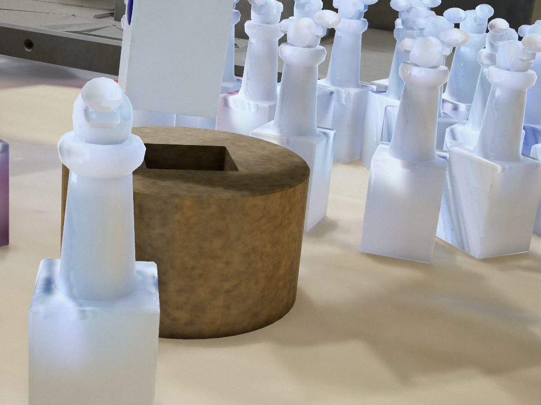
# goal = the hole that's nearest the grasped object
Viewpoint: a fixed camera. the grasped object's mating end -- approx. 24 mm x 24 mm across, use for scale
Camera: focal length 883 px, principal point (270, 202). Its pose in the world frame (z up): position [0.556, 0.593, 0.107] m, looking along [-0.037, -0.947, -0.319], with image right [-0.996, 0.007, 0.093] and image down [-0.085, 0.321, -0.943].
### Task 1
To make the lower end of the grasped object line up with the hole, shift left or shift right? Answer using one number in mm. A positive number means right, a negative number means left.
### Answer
7.0

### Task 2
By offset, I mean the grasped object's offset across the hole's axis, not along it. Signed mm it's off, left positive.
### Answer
7.0 mm

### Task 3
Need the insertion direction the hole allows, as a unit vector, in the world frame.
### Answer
[0.00, 0.00, -1.00]

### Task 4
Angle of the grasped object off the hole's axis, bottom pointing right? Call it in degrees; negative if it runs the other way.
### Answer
-4

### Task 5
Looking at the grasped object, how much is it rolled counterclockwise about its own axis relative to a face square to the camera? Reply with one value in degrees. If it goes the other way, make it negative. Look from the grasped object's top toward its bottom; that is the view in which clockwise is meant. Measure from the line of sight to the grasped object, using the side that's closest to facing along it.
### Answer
8

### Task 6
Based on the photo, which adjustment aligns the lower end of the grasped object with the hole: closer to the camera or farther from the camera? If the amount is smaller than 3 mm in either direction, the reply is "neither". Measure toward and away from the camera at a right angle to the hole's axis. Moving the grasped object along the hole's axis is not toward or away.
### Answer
farther

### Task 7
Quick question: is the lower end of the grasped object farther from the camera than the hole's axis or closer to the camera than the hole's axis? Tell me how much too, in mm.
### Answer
closer, 4.3 mm

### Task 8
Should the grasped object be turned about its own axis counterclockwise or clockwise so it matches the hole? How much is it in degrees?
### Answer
clockwise, 1°

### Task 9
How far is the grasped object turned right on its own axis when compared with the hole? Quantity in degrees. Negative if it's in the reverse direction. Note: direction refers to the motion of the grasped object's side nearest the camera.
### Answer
1

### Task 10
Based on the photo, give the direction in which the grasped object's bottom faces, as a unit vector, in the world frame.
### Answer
[0.07, -0.02, -1.00]

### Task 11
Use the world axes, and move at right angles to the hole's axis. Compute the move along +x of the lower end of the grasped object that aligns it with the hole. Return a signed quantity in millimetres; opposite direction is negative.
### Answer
-6.7

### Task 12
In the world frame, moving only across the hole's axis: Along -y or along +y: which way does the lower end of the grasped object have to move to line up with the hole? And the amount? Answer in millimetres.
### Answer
-y, 4.8 mm

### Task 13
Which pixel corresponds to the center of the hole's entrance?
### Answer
(188, 156)

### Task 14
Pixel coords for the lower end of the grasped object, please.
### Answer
(165, 102)

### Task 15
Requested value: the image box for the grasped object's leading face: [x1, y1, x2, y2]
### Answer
[117, 86, 217, 119]

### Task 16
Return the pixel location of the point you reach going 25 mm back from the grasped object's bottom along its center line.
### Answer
(177, 8)

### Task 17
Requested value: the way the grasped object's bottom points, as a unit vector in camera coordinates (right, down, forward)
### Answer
[-0.16, 0.93, 0.33]

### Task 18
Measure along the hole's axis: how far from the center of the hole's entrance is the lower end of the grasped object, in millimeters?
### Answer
15.8 mm

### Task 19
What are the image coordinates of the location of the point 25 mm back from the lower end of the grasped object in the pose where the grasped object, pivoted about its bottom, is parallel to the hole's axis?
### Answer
(170, 7)
